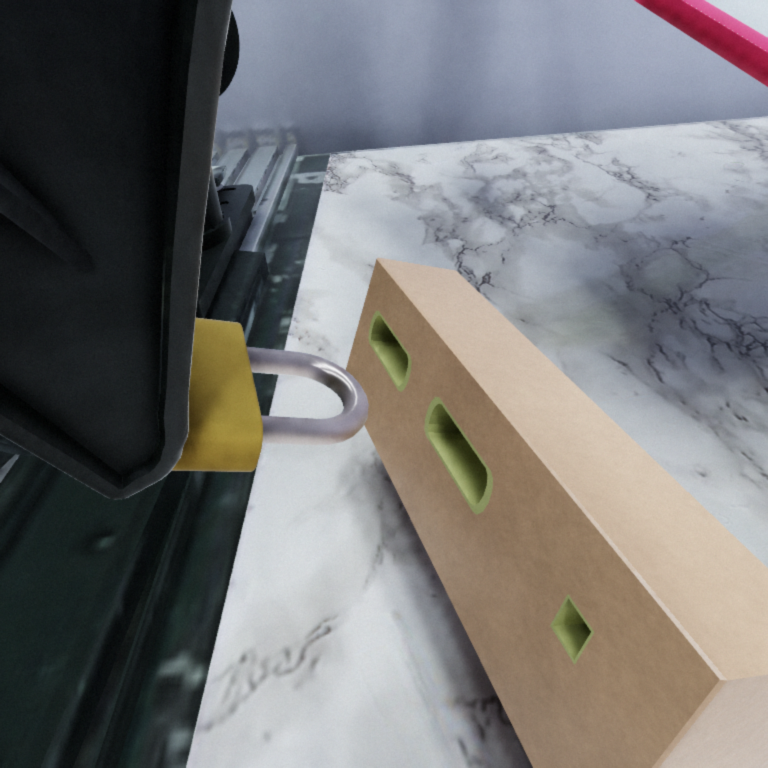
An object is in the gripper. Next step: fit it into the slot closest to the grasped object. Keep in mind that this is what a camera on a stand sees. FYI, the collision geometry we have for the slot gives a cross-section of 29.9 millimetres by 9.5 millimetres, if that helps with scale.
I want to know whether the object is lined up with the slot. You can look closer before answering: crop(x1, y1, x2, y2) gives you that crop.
crop(180, 240, 630, 690)
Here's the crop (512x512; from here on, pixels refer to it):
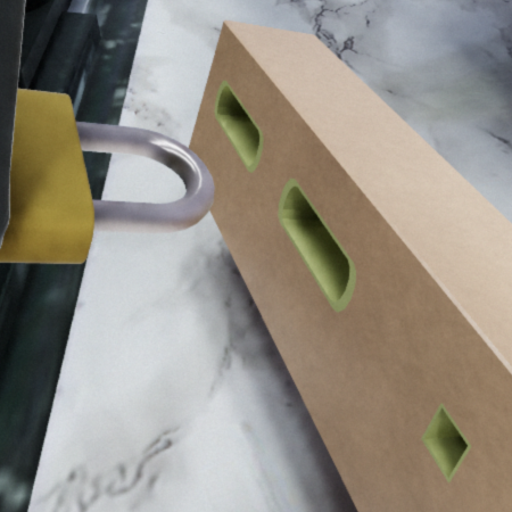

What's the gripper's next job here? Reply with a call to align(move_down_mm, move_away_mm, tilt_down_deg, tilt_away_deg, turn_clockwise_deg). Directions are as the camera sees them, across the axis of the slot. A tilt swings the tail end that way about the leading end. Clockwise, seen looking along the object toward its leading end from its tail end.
align(9.8, 5.9, 0, 1, -8)

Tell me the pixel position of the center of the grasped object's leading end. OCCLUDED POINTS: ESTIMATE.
(211, 182)

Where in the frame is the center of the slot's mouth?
(313, 240)

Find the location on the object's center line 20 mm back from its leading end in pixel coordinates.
(101, 174)

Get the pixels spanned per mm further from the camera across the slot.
2.6

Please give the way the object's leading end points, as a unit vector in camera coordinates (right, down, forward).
[0.91, 0.08, 0.42]

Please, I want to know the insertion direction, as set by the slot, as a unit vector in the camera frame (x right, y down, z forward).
[0.91, 0.08, 0.40]

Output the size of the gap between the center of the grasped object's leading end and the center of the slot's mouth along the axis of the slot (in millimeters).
24.6 mm

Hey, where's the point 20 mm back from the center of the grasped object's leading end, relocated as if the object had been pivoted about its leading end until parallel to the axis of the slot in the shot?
(100, 174)

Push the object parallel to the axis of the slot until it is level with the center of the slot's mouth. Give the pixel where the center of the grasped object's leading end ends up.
(331, 191)
